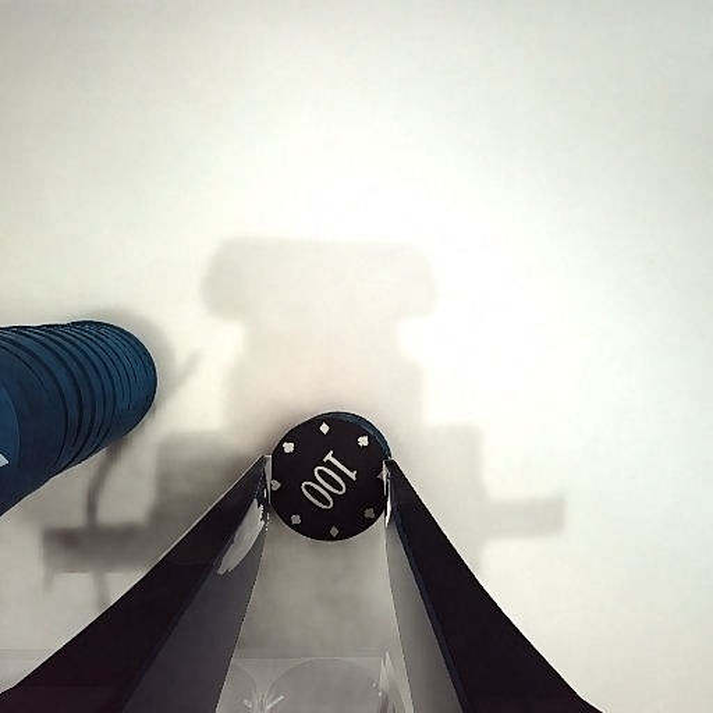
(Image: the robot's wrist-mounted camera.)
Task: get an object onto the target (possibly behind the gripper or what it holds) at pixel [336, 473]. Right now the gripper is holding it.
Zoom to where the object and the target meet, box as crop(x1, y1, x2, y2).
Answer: crop(210, 380, 470, 640)
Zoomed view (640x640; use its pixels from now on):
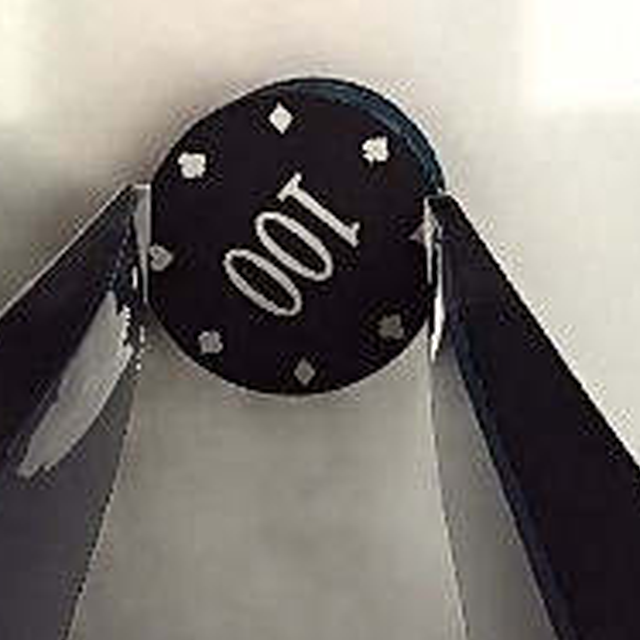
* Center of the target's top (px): (310, 228)
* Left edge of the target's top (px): (164, 261)
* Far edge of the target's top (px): (335, 370)
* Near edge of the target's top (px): (284, 87)
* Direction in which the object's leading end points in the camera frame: [0.00, -0.06, 1.00]
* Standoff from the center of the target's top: 5.7 mm
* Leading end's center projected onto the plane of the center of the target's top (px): (292, 222)
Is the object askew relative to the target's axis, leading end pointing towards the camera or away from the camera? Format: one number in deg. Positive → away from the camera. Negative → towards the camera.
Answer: -3
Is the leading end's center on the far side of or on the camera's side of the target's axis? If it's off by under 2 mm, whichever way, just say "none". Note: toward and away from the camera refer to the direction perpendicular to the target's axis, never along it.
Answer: none
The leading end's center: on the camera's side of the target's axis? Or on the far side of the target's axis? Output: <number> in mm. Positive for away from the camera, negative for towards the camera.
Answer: -1.4
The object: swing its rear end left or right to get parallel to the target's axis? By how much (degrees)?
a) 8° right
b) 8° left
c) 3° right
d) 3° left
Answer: a
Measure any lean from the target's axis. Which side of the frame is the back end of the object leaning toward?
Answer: Left
